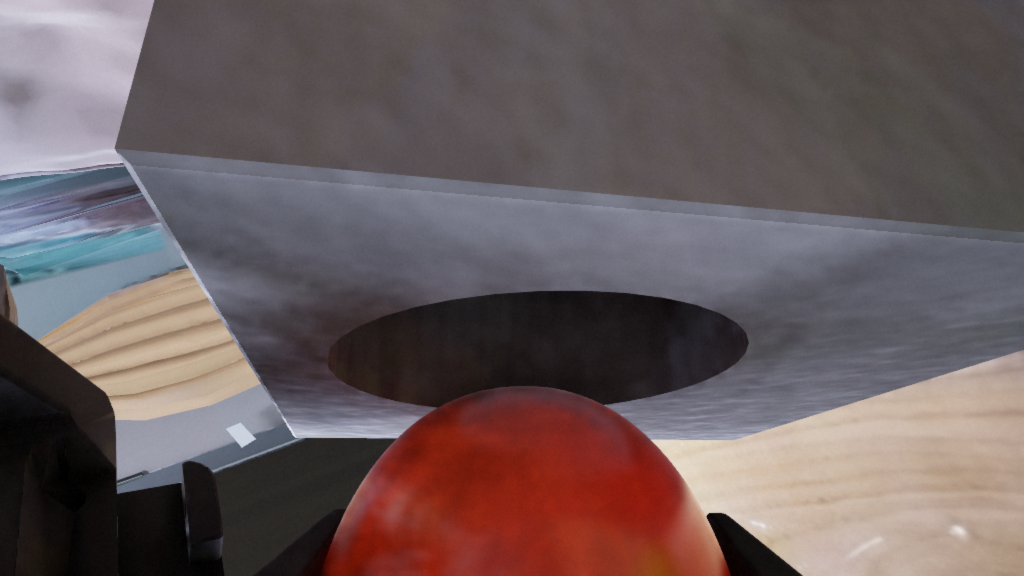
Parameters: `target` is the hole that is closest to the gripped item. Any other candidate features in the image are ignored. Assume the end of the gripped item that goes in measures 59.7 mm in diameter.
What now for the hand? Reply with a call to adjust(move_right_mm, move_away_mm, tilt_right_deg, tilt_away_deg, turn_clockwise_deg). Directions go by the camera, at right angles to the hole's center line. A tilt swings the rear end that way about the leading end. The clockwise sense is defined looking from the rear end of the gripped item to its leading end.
adjust(3.0, -2.5, 0, -5, 0)
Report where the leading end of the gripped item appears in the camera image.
(517, 388)
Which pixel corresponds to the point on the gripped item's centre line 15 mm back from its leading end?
(520, 486)
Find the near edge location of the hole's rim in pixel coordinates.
(536, 290)
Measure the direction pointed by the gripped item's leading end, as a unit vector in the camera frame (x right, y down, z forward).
[-0.03, -0.95, 0.30]
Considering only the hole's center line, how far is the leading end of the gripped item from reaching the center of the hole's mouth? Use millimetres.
2.4 mm
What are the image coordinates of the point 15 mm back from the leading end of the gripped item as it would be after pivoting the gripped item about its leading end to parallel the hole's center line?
(520, 486)
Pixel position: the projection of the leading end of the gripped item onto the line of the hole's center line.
(536, 383)
